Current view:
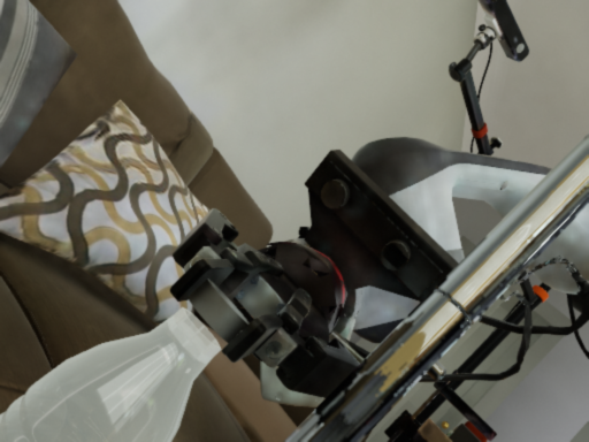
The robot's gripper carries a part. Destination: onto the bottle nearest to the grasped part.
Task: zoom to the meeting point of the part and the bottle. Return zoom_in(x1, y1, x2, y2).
zoom_in(160, 270, 280, 390)
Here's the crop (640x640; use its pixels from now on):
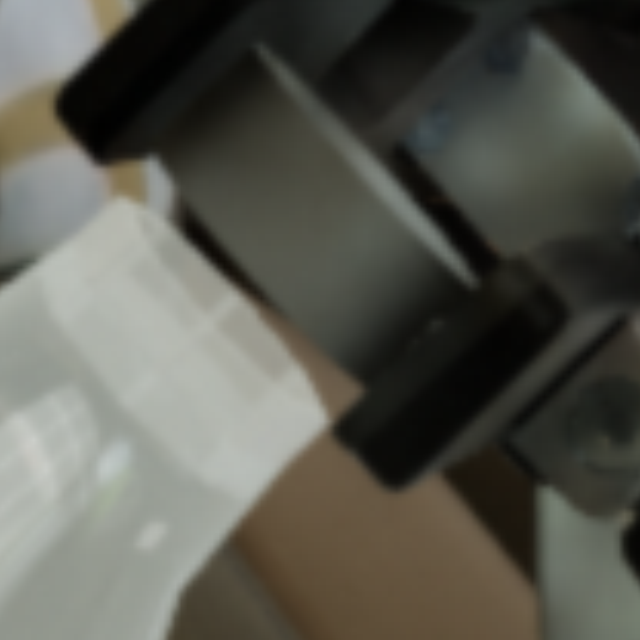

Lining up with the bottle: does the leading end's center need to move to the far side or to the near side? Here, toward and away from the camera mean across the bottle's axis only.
Near side

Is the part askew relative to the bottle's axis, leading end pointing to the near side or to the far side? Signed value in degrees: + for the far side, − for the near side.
0

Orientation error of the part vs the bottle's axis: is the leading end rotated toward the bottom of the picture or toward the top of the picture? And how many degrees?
0°
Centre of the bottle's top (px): [224, 308]
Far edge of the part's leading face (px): [280, 252]
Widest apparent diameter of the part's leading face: 342 px
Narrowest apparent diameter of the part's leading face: 39 px
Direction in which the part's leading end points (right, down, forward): [-0.73, 0.67, -0.14]
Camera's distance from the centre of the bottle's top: 22.9 cm
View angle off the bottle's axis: 82°
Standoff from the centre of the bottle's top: 2.8 mm
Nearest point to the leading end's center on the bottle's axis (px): [250, 284]
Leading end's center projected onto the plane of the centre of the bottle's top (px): [242, 287]
